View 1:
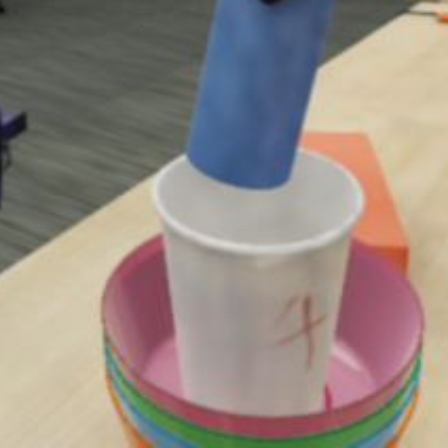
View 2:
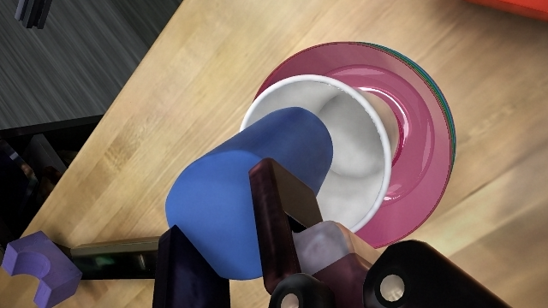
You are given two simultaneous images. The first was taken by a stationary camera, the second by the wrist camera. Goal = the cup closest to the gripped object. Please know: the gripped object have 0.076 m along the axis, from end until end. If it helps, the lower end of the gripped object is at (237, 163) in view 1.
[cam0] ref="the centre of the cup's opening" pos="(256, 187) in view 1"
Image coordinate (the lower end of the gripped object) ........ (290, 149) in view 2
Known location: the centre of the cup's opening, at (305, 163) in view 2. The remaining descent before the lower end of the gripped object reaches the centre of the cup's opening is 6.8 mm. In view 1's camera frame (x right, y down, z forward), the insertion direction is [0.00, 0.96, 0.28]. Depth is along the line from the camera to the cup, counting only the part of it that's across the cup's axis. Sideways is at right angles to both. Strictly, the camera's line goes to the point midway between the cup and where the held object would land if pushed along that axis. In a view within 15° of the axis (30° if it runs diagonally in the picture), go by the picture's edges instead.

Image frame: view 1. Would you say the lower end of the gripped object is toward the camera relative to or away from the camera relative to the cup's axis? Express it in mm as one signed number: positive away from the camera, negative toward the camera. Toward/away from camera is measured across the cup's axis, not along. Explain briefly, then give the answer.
View 1: leading end at (237, 163), cup at (256, 187)
View 2: leading end at (290, 149), cup at (305, 163)
Let g be the gap along the axis, d the offset away from view 1's camera, and s the offset to the right in view 1
s ≈ -7.0 mm
In view 1 it looks 8.6 mm out along the axis: 0.89 g + 0.46 d + 0.01 s = 8.6
In view 2 it looks 3.0 mm out along the axis: 0.43 g - 0.7 d - 0.57 s = 3.0
Solving: g = 6.8 mm, d = 5.6 mm
So: 5.6
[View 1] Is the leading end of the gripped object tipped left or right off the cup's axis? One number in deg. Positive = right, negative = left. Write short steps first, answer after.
Leading end at (237, 163)
50 mm back along its center line: (269, 36)
If it were straight, that would be at (239, 33)
The difference has a component of 30.2 px right
At about 2.85 px/mm, that's 30.2 / 2.85 = 10.6 mm
Its back end leans asin(10.6 / 50) = 12° that way, so its leading end points left
So: -12
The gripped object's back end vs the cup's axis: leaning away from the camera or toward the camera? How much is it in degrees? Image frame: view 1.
away, 1°
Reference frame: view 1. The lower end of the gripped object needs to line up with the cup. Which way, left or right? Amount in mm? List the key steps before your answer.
Leading end at (237, 163), cup at (256, 187)
Gap along the axis ≈ 6.8 mm
Pushed straight in, it lands at (237, 179)
Its miss has a component of 19.0 px left
Scale that way ≈ 2.71 px/mm
Offset = 19.0 / 2.71 = 7.0 mm
So: right, 7.0 mm
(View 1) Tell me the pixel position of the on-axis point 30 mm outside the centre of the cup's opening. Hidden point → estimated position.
(258, 111)
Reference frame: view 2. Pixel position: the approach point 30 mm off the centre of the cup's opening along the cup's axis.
(277, 179)
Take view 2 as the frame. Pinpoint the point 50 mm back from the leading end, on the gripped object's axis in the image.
(259, 185)
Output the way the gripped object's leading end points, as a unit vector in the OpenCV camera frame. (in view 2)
[0.24, -0.26, 0.94]
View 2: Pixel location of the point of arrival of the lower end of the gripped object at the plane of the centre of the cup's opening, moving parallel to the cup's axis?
(295, 146)
